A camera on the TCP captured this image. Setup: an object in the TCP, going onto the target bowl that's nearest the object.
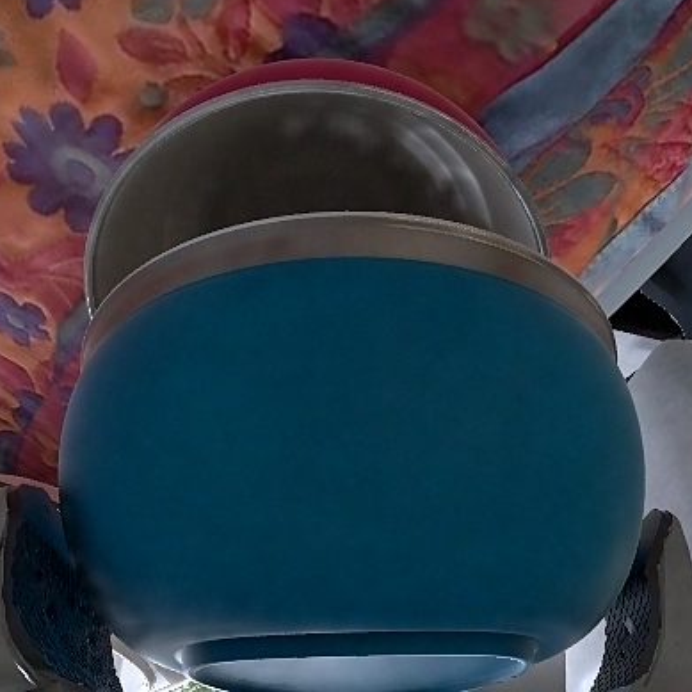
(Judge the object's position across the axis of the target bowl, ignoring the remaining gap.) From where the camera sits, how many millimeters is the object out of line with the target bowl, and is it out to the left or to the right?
8.0 mm, to the right
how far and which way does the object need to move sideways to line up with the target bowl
8.0 mm left
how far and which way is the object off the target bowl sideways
8.0 mm right
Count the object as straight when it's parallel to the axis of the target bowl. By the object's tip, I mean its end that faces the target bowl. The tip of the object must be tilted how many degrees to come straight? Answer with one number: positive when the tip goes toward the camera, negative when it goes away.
-13.9°
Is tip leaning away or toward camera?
toward
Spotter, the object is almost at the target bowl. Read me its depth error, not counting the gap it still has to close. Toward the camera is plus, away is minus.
-9.0 mm
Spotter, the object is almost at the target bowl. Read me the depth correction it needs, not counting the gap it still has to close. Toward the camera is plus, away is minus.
+9.0 mm
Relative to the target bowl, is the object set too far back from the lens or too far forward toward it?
Too far back from the lens, 9.0 mm.
